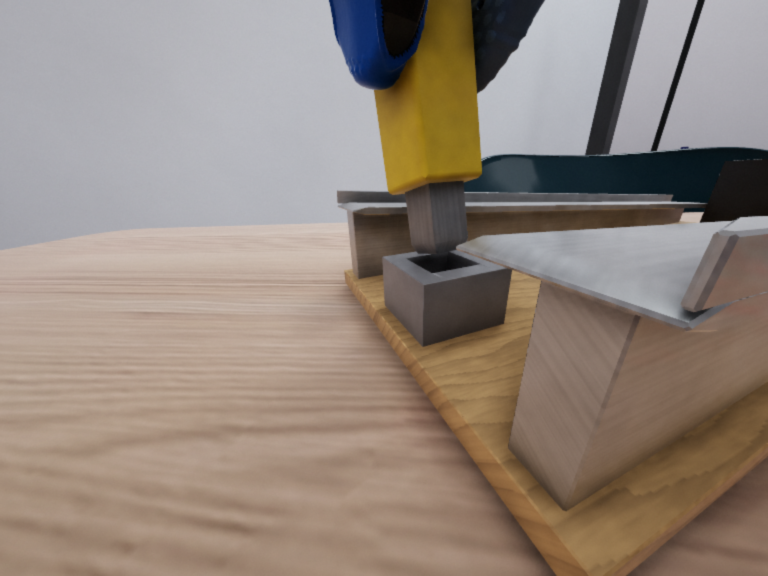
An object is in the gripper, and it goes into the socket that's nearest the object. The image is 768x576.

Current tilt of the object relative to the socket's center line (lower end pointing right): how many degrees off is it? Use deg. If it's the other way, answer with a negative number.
+8
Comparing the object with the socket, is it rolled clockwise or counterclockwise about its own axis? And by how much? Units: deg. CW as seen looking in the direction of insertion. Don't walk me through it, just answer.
7 deg counterclockwise
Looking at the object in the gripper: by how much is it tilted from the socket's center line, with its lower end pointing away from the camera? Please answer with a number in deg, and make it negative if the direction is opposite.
-9
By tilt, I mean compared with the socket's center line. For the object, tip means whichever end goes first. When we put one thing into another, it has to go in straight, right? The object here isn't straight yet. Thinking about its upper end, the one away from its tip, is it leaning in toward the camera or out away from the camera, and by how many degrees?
Out away from the camera, 9 degrees.
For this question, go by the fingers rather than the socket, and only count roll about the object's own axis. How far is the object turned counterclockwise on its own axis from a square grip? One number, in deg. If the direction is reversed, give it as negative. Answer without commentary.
-5
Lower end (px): (439, 251)
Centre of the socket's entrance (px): (441, 261)
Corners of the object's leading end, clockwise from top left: (414, 254), (442, 248), (466, 248), (436, 254)
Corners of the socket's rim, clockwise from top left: (407, 258), (448, 252), (478, 263), (432, 272)
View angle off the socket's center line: 73 deg
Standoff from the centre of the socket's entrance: 3.1 mm
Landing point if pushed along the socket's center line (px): (439, 261)
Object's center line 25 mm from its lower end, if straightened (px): (443, 158)
